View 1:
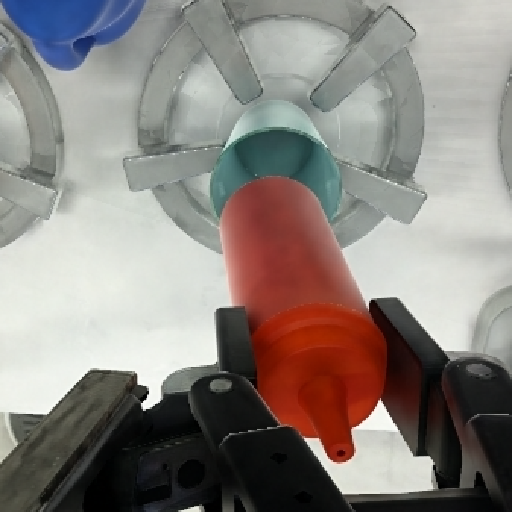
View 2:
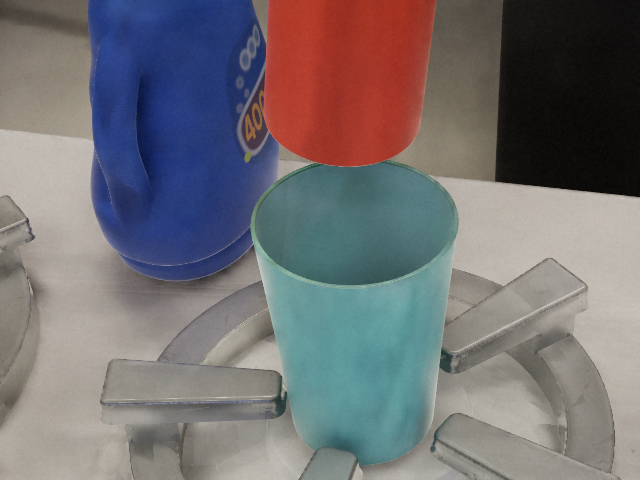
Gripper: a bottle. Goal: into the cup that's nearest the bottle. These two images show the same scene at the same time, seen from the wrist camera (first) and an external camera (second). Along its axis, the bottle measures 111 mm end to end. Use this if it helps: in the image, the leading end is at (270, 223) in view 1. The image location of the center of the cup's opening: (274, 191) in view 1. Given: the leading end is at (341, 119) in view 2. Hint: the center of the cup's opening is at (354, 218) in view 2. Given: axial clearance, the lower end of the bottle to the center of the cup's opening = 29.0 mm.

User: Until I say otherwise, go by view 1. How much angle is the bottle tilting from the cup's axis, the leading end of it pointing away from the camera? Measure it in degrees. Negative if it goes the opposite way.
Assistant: -2.2
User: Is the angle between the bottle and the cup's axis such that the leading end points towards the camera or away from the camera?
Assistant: towards
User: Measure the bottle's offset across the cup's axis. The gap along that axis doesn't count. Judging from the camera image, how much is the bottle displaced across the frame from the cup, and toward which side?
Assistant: 2 mm toward the left
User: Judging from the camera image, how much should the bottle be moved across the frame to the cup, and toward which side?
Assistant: 2 mm toward the right
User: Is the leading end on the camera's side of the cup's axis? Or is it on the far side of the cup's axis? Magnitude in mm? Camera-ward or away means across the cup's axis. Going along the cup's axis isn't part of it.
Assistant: far side, 1 mm
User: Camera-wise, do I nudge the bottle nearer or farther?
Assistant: nearer
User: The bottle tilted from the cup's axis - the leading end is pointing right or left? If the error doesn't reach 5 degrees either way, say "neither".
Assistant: left
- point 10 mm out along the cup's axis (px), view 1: (275, 201)
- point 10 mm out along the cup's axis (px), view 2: (352, 185)
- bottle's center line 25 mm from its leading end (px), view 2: (350, 24)
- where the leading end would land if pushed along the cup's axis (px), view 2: (346, 220)
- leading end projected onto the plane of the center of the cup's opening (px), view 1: (270, 194)
